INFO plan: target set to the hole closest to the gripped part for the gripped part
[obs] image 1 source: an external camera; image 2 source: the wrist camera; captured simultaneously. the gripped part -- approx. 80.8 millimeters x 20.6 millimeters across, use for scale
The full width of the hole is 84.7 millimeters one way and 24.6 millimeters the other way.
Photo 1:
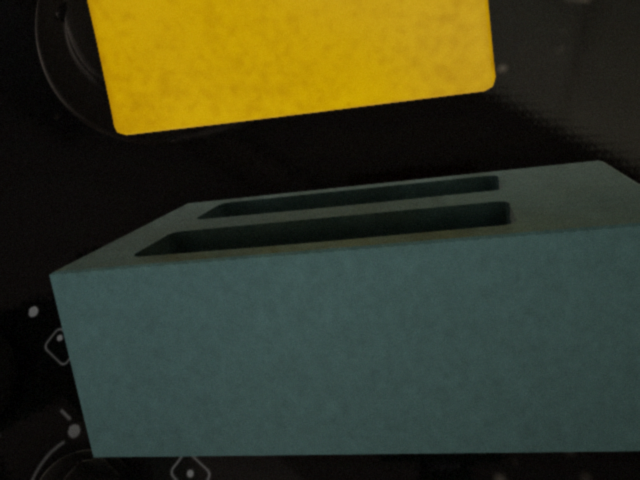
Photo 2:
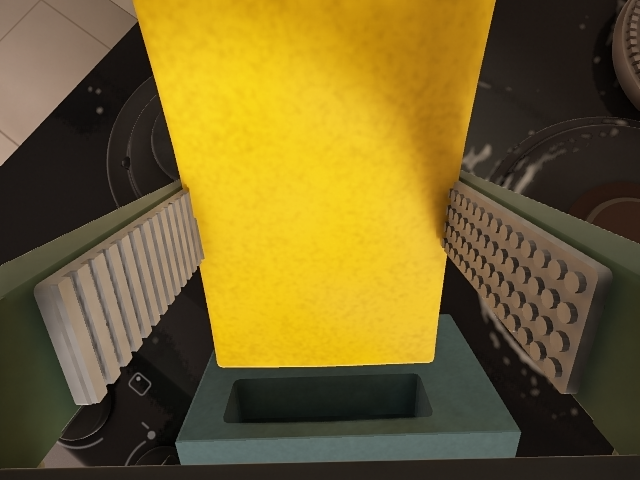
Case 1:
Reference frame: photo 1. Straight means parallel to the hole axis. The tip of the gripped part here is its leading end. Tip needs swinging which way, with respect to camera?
Toward the camera.

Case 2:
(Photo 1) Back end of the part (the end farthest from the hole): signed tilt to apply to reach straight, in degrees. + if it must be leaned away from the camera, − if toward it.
6.2°

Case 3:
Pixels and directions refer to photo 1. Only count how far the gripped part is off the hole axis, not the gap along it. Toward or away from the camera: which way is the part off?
Toward the camera
